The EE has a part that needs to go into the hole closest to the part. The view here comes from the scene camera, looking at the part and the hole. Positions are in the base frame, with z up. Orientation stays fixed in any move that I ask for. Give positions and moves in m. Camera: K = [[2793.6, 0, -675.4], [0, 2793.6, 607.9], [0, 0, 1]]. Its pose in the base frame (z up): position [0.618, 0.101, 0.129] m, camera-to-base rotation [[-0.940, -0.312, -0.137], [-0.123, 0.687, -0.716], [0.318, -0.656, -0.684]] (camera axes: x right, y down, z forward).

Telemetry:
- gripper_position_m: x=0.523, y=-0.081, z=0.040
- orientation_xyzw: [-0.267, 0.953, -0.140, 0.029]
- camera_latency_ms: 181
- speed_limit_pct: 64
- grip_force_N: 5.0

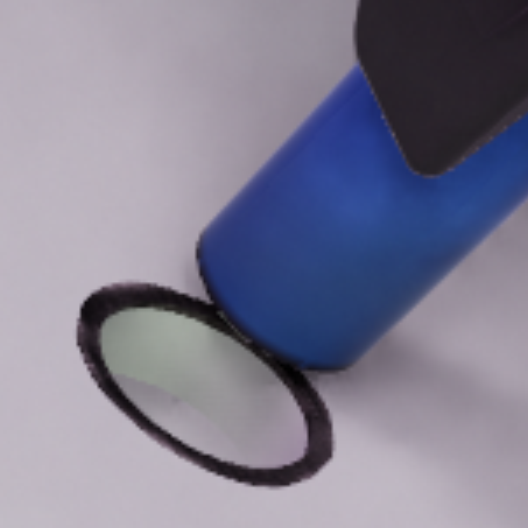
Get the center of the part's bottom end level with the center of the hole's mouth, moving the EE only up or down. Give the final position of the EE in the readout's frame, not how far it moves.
x=0.523, y=-0.081, z=0.038

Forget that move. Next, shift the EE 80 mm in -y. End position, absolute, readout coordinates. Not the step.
x=0.523, y=-0.161, z=0.040
